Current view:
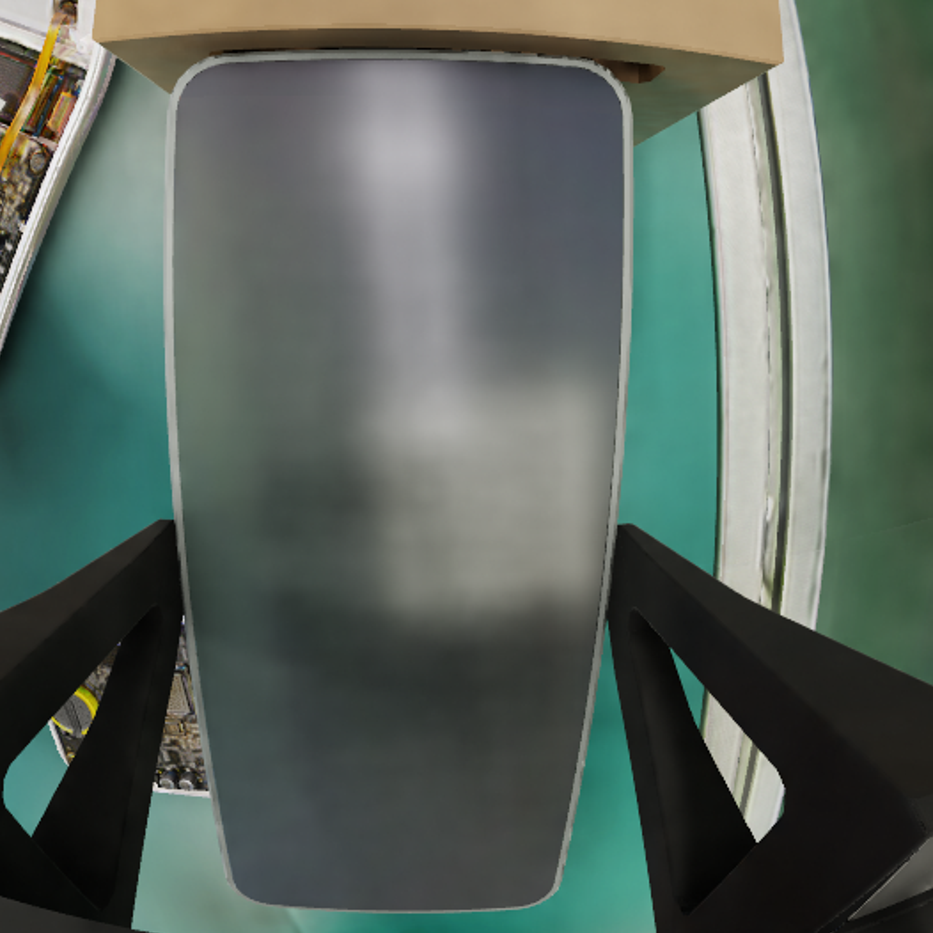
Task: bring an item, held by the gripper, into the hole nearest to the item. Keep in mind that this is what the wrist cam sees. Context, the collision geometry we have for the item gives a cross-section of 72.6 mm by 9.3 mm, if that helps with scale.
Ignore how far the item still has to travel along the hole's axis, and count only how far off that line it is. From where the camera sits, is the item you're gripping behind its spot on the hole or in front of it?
In front
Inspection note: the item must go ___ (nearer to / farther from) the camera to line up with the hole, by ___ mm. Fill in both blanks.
Farther from, 5 mm
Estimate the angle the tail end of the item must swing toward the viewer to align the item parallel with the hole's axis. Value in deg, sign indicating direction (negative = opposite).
1
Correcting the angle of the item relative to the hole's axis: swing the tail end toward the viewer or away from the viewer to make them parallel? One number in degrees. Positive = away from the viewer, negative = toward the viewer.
-1
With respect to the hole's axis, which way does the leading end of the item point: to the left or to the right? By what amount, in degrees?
left, 1°
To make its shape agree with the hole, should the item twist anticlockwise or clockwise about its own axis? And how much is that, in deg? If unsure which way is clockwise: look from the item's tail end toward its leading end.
anticlockwise, 1°
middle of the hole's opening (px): (438, 59)
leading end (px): (400, 56)
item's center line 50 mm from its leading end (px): (396, 372)
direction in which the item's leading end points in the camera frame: [0.01, -0.99, -0.11]
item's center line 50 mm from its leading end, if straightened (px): (391, 372)
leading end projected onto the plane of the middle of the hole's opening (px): (400, 49)
